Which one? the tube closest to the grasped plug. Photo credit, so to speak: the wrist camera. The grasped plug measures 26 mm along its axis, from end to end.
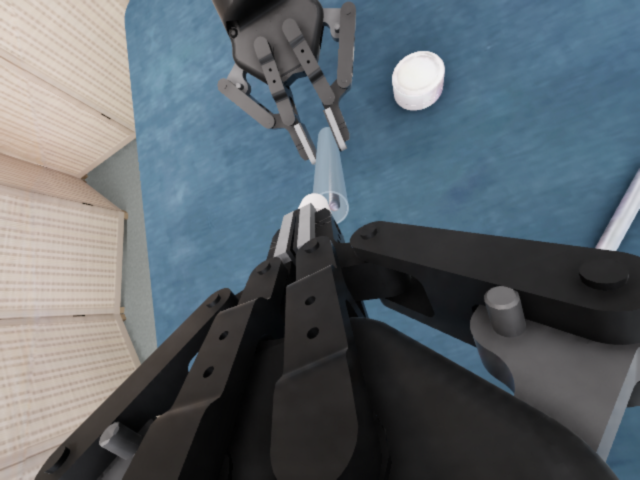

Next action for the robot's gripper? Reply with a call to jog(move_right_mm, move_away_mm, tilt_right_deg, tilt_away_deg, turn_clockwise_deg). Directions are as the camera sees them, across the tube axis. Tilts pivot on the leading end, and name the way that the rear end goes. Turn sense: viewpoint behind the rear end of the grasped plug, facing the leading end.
jog(8.6, 2.4, 0, 1, 0)
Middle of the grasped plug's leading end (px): (314, 206)
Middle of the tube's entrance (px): (330, 209)
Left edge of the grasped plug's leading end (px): (300, 205)
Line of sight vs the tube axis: 24.5°
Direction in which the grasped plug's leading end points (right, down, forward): [0.01, -0.49, 0.87]
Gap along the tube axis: 1.7 mm
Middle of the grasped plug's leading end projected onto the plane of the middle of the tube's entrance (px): (314, 204)
